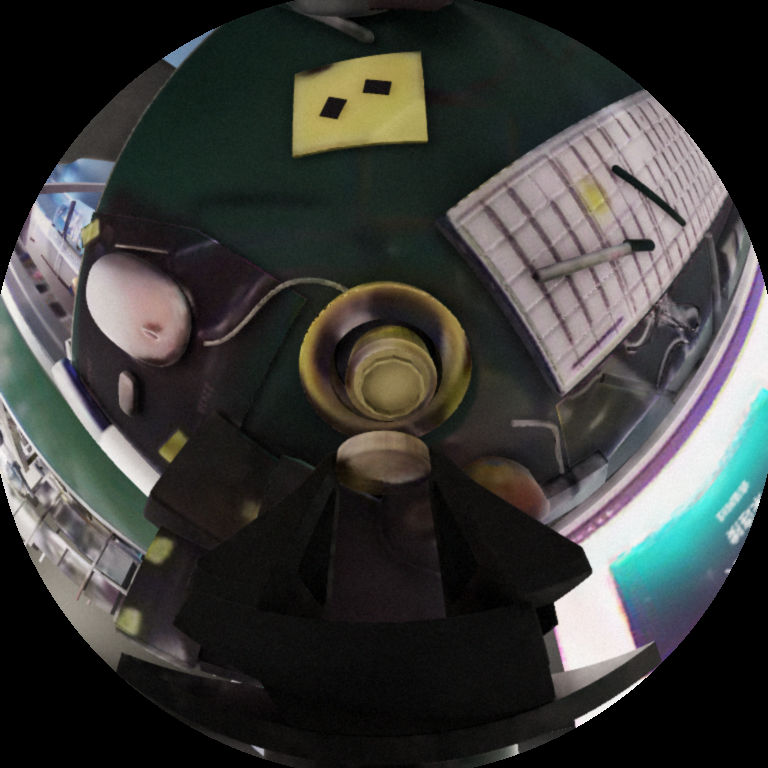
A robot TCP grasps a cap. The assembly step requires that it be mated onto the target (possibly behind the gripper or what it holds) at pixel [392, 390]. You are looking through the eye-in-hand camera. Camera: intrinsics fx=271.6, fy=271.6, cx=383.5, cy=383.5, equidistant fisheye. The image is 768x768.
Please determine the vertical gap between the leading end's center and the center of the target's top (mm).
35
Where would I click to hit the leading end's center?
(383, 458)
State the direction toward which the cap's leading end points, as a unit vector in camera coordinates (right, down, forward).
[-0.02, -0.68, 0.74]
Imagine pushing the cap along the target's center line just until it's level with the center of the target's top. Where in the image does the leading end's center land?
(382, 414)
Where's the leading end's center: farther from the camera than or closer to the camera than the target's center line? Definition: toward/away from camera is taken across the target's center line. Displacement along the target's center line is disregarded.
farther
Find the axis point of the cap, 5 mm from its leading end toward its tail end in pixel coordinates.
(383, 468)
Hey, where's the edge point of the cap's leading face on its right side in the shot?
(429, 456)
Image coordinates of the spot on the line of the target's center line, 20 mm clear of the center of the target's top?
(393, 411)
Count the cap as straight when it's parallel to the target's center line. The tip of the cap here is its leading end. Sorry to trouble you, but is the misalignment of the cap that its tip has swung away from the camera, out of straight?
No
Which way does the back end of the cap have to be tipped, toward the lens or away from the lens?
Toward the lens
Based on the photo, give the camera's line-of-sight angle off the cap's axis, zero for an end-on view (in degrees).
58.3
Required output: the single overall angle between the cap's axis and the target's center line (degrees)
15.3
